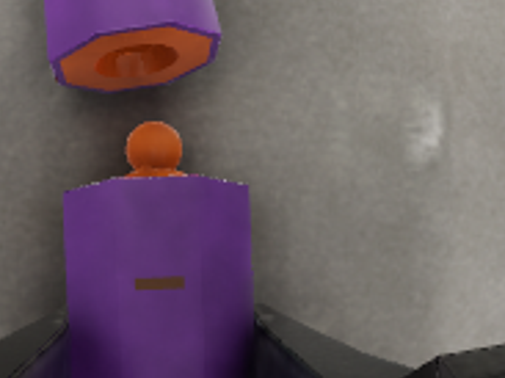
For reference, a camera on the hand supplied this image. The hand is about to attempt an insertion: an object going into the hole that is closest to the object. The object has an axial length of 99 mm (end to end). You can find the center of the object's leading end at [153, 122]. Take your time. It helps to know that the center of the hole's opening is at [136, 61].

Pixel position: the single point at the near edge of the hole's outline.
[133, 45]

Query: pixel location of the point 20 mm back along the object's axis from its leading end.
[157, 222]

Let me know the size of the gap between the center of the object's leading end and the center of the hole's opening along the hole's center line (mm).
12.8

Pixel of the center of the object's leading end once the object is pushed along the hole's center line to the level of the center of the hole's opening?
[142, 63]

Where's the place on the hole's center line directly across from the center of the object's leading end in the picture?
[146, 121]

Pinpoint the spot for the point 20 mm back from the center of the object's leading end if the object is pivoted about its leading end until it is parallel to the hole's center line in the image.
[170, 221]

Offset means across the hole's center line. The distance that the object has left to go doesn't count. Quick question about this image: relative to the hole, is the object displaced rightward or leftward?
It's displaced rightward.

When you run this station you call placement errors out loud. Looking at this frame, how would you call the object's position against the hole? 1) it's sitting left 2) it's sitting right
2

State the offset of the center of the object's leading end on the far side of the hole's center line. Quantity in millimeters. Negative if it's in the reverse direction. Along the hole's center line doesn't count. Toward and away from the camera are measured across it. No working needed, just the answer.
1.9

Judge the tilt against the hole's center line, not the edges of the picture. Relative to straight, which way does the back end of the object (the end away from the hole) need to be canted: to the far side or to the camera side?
Far side

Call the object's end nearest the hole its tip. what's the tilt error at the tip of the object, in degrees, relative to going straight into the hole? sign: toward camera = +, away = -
-3°
